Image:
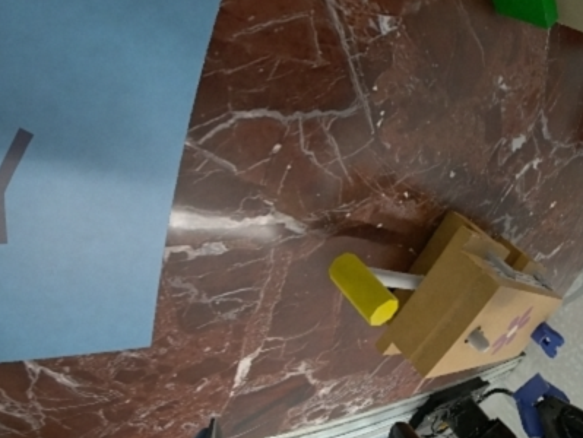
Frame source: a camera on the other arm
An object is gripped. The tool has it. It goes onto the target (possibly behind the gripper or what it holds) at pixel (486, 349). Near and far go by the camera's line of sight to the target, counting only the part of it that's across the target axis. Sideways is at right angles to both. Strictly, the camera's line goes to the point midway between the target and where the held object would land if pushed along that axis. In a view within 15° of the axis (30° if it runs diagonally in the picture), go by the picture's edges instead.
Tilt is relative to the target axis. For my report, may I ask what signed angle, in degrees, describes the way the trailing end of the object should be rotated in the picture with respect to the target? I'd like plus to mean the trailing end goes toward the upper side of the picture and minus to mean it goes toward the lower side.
+5°
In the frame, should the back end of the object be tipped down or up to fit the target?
up
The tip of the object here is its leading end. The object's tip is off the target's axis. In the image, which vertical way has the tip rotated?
Up
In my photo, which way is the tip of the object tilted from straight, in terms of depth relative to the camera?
Toward the camera
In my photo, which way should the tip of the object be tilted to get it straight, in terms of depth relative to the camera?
Away from the camera
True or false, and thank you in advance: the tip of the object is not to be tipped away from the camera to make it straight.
False
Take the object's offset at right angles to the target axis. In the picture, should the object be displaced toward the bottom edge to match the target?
Yes
